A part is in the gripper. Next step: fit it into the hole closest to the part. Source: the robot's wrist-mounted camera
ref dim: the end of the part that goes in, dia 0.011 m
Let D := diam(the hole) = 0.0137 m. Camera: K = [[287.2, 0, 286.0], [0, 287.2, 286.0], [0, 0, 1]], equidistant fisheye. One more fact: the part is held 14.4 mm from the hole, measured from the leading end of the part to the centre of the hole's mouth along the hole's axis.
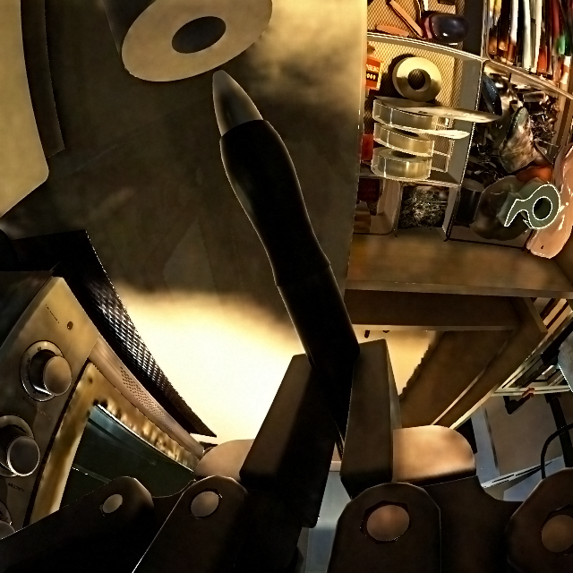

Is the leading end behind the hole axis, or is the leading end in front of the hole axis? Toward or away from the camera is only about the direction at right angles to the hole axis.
in front

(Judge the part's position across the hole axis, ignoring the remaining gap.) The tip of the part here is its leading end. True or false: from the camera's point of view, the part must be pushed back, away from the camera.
True

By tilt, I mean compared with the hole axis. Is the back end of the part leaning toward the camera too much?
Yes

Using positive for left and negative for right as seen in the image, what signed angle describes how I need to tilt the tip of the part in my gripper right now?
2.1°

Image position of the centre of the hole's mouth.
(199,35)

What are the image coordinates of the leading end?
(218,72)

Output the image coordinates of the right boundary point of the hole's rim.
(225,24)

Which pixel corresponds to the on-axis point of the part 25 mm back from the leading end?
(258,168)

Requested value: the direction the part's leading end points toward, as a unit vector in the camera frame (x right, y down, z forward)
[-0.37, -0.91, -0.20]

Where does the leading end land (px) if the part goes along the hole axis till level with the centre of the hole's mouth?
(197,30)

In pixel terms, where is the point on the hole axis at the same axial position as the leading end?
(219,76)
